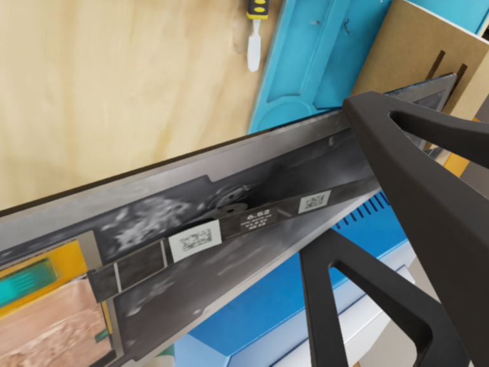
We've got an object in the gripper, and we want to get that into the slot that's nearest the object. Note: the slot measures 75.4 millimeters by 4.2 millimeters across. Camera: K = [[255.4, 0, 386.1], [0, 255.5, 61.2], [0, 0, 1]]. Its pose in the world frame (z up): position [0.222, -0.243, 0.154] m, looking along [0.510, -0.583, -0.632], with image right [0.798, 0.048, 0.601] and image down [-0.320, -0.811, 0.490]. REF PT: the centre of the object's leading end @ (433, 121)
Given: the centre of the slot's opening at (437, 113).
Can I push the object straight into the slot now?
No. Tilt the object's back end 12 degrees toward the top of the picture, pivoting on its leading end. Move the object 4.9 mm toward the top of the picture and 1.9 mm further from the camera. Then guide it straight in.
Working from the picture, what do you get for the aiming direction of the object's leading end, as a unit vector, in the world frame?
[0.93, -0.33, -0.14]
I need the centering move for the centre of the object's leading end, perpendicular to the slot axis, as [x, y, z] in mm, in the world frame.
[1.1, 2.0, -4.8]
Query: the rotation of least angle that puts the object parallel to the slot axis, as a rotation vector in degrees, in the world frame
[-4, -7, -9]
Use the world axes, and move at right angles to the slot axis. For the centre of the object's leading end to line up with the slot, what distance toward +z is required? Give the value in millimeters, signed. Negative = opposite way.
-4.8
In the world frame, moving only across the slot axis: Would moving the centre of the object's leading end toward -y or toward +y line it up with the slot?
+y
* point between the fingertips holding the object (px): (330, 175)
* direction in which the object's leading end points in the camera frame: [0.64, -0.10, 0.76]
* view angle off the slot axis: 32 degrees
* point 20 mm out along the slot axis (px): (419, 115)
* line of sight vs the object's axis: 35 degrees
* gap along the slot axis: 8.1 mm
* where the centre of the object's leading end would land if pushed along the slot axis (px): (440, 121)
